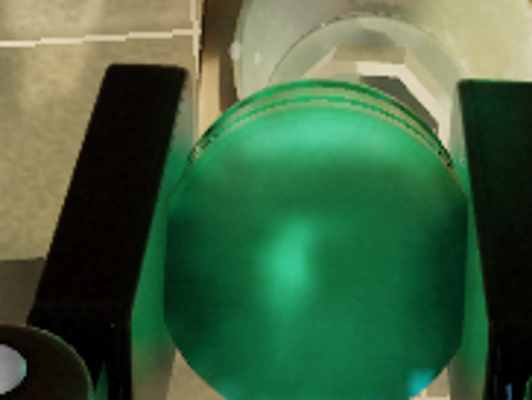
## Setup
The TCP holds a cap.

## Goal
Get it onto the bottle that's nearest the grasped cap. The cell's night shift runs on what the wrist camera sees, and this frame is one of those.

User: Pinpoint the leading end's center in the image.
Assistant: (319, 220)
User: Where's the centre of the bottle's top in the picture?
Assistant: (362, 148)
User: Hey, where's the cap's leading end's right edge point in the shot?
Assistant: (464, 219)
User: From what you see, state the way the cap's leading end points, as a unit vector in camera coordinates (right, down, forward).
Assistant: [-0.02, -0.08, 1.00]
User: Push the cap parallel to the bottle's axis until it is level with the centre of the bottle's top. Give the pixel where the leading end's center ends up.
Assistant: (343, 145)
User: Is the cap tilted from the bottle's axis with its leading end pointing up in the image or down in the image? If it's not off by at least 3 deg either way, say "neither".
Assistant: neither
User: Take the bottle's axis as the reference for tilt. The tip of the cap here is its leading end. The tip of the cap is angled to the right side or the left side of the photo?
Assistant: It is angled to the left side.
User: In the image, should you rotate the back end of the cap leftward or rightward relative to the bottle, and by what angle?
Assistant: Leftward, 5°
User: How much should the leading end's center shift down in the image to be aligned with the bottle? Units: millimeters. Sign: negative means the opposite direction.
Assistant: 0.3
